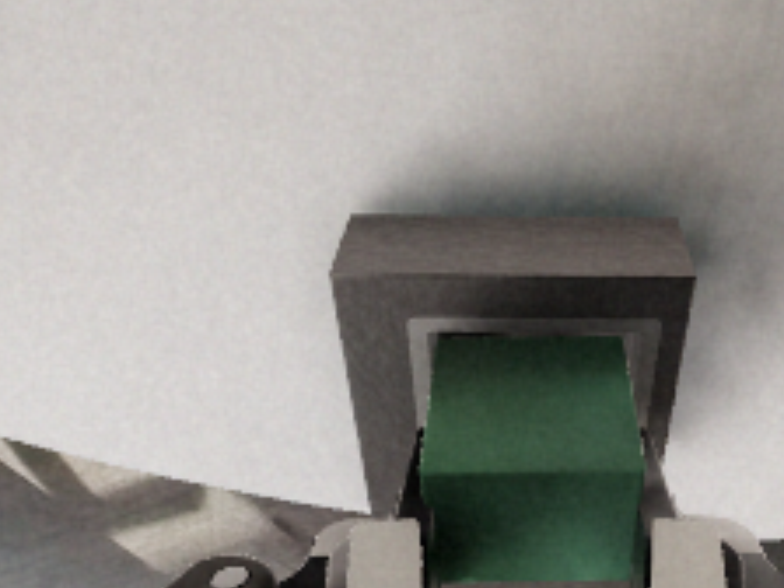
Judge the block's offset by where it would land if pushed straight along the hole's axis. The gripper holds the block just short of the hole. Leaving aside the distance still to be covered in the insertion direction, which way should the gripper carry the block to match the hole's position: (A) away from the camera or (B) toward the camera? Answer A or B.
A
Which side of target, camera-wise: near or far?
Near.
